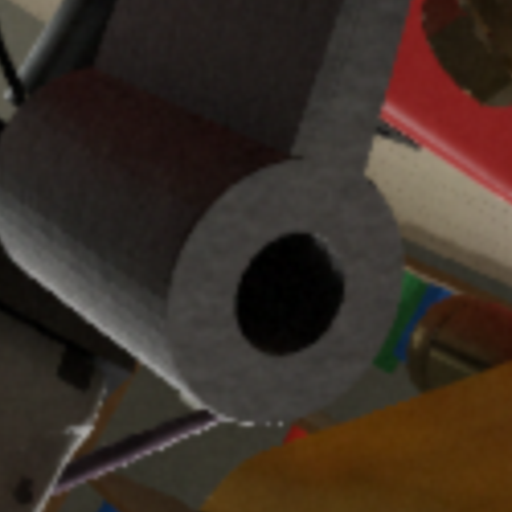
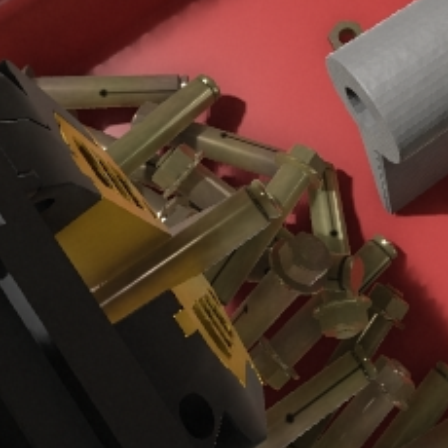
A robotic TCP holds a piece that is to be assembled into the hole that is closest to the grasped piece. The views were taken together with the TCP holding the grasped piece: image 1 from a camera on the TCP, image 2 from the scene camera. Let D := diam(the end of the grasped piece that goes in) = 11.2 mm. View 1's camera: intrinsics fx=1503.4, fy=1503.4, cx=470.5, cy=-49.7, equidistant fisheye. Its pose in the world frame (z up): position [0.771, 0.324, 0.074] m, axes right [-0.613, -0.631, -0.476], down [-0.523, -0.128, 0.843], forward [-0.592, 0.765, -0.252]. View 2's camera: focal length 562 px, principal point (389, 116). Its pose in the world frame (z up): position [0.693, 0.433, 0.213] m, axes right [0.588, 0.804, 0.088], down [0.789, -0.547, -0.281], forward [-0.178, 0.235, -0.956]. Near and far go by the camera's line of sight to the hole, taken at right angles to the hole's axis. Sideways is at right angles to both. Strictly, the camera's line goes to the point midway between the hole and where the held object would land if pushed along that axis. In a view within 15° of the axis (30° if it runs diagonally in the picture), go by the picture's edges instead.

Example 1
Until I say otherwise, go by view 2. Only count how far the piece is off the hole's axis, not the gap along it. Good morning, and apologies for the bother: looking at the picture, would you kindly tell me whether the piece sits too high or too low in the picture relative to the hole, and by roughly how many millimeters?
Too low, by 4.8 mm

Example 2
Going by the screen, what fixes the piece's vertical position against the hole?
Bring it higher

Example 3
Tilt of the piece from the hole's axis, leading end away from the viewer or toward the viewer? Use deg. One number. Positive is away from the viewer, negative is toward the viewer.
-1

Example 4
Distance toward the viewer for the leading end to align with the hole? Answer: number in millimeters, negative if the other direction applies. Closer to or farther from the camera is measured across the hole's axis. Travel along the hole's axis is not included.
2.2
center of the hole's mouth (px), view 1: (291, 294)
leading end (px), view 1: (446, 345)
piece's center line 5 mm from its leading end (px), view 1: (479, 360)
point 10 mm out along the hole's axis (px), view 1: (340, 322)
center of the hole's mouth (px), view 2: (361, 111)
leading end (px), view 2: (270, 195)
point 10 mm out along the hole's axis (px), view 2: (329, 132)
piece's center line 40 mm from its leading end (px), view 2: (126, 298)
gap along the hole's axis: 30.9 mm
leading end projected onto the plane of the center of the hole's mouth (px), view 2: (370, 127)
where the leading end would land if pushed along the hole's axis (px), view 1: (279, 256)
